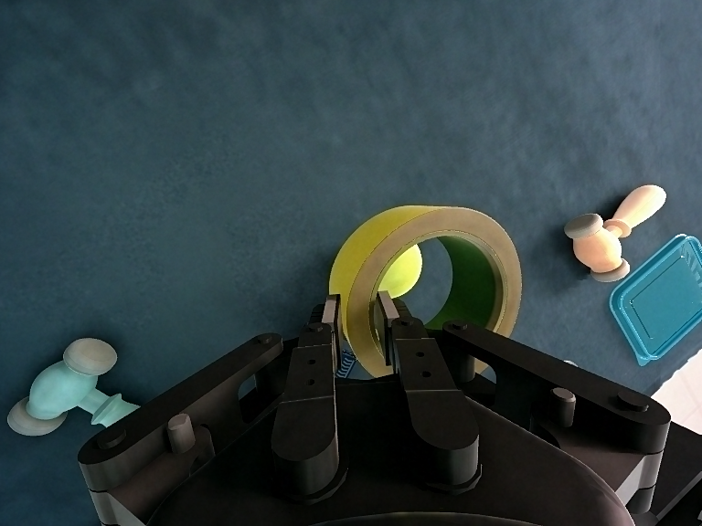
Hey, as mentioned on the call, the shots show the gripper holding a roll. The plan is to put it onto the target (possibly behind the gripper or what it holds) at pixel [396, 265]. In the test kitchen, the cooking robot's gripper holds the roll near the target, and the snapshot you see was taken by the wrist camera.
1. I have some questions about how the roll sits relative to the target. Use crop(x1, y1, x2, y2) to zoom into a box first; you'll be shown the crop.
crop(300, 150, 550, 400)
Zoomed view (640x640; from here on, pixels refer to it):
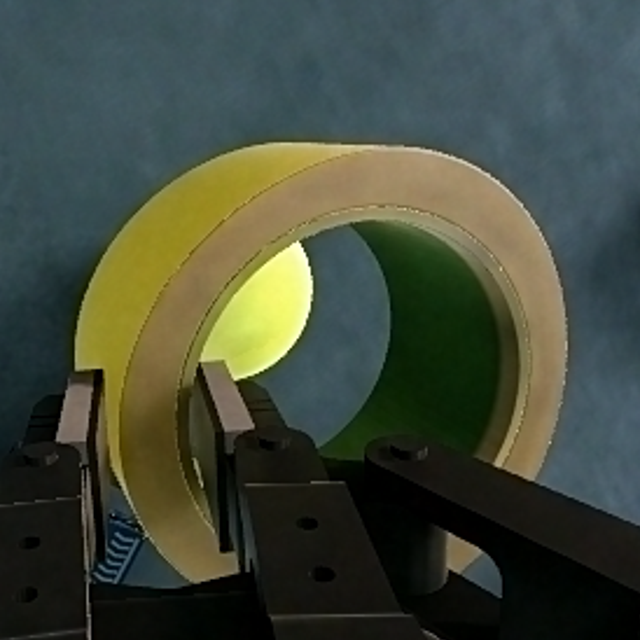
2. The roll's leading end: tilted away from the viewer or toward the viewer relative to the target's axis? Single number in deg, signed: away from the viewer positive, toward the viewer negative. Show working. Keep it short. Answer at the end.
Leading end at (265, 337)
30 mm back along its center line: (318, 371)
If it were straight, that would be at (311, 353)
The difference has a component of 12.5 px away from the viewer
At about 4.04 px/mm, that's 12.5 / 4.04 = 3.1 mm
Its rear end leans asin(3.1 / 30) = 6° that way, so its leading end points toward the viewer
Answer: -6
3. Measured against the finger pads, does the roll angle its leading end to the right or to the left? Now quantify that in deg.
13° left
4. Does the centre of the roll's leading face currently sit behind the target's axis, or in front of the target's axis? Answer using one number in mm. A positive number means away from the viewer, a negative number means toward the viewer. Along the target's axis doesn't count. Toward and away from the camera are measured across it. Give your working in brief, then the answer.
Leading end at (265, 337), target at (247, 295)
Gap along the axis ≈ 31.2 mm
Pushed straight on, it lands at (230, 324)
Its miss has a component of 8.6 px toward the viewer
Scale that way ≈ 3.07 px/mm
Offset = 8.6 / 3.07 = 2.8 mm
Answer: -2.8
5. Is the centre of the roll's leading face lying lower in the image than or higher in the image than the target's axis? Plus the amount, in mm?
10.2 mm lower
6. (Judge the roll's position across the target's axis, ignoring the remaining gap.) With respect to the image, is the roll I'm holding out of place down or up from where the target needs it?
down
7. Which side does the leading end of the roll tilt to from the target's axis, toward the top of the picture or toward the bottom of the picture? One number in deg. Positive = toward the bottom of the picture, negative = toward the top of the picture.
-7
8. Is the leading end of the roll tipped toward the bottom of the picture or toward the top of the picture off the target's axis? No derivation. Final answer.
up
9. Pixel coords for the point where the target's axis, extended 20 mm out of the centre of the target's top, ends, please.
(270, 300)
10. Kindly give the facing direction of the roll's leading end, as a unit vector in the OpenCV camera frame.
[-0.24, -0.20, 0.95]
